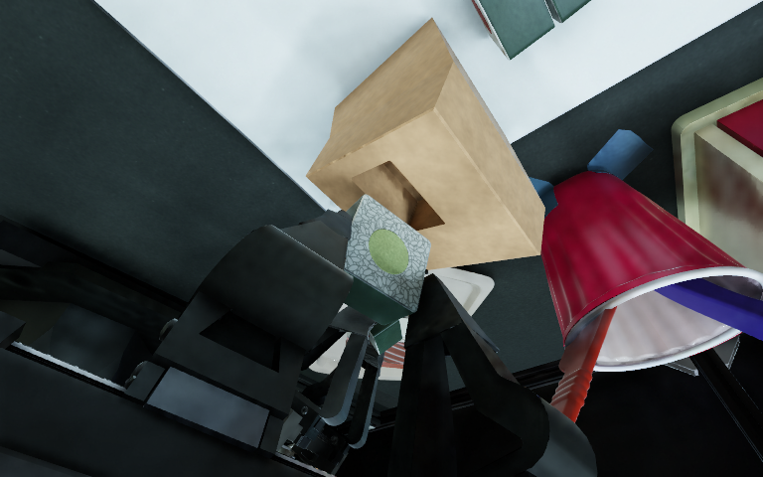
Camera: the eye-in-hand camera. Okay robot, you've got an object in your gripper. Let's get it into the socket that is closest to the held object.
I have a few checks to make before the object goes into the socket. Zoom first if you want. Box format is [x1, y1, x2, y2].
[260, 120, 490, 350]
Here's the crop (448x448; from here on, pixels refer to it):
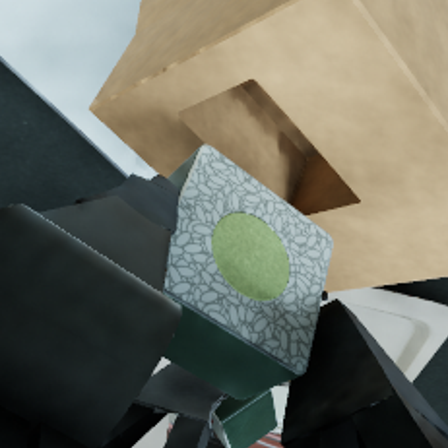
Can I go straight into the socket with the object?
No. Tilt the object's tail end 7.8 degrees to the far side, pivoting on its leading end. Turn it 14.4 degrees clockwise, as seen from its tail end. Shift the object 4.1 mm to the near side. Then push it straight in.
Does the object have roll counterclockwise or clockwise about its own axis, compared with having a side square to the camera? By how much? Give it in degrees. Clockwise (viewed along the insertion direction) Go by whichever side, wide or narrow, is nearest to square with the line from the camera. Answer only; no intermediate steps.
22.8 degrees clockwise
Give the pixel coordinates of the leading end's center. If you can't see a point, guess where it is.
[245, 211]
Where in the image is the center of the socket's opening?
[270, 158]
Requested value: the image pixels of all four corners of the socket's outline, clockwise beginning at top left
[175, 113], [253, 77], [363, 202], [283, 221]
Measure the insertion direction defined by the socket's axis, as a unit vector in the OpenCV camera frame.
[0.32, -0.79, 0.53]
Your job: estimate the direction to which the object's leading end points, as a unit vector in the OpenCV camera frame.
[0.27, -0.72, 0.64]
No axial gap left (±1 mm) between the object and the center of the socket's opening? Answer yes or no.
no
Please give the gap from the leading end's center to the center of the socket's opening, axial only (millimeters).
13.4
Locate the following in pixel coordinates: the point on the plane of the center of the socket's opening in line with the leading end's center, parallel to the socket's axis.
[263, 167]
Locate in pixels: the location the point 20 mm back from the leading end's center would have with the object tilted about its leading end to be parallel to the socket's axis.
[214, 285]
